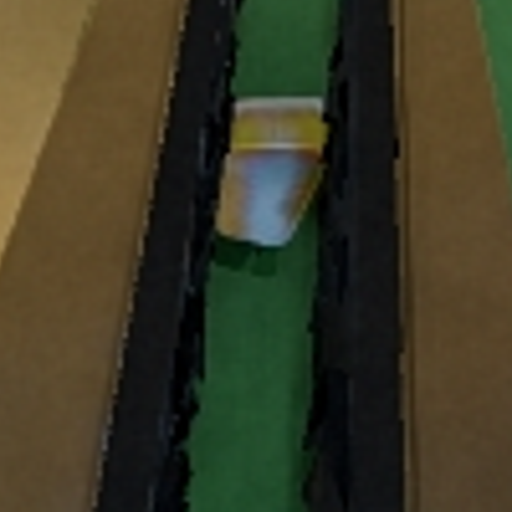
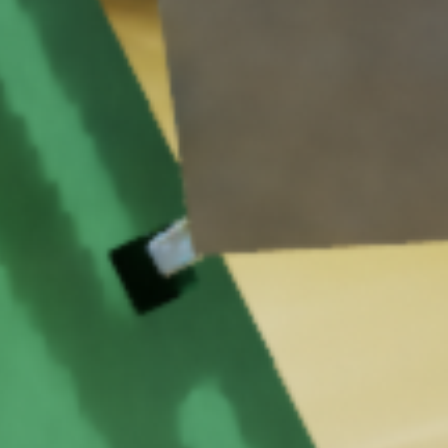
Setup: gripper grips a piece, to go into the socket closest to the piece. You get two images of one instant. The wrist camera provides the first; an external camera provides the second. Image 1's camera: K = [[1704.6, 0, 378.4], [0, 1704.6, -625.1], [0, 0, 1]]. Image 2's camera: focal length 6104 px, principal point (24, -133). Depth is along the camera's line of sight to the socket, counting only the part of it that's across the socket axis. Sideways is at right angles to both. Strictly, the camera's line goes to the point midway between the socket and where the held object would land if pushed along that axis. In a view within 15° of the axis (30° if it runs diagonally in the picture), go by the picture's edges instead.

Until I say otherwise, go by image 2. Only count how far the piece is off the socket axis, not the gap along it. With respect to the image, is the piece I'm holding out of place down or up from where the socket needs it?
up

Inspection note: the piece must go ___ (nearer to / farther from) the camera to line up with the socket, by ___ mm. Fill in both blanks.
Farther from, 2 mm

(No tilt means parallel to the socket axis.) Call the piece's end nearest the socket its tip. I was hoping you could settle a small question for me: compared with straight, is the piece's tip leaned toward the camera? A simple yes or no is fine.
Yes

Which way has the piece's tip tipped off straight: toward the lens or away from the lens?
Toward the lens, by 8°.

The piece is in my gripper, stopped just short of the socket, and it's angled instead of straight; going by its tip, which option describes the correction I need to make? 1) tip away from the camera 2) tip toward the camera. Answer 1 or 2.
1
